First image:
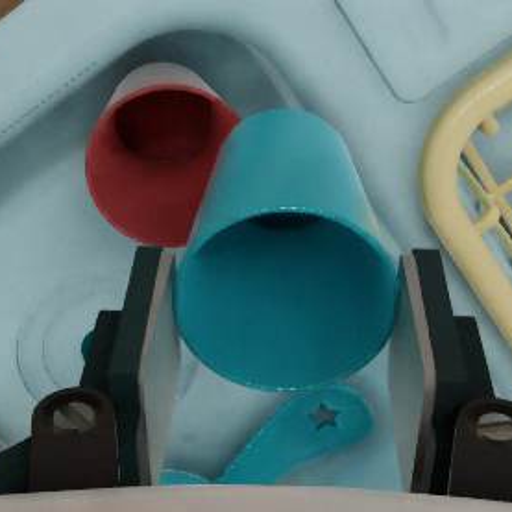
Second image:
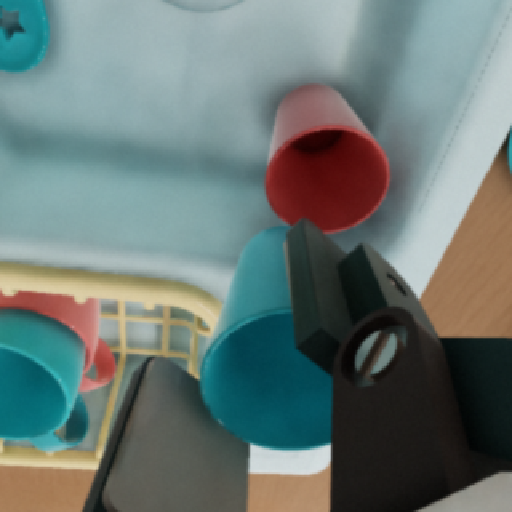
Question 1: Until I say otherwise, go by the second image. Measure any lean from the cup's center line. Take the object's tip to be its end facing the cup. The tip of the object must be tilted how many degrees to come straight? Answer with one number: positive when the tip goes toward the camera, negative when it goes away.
+12°
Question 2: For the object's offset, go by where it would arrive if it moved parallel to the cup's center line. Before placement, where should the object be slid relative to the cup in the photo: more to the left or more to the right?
It should be slid more to the right.
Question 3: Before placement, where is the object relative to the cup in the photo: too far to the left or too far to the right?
It's too far to the left.
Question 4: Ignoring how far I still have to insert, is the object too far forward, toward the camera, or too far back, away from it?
It's too far back.
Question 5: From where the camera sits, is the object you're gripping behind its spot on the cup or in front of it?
Behind
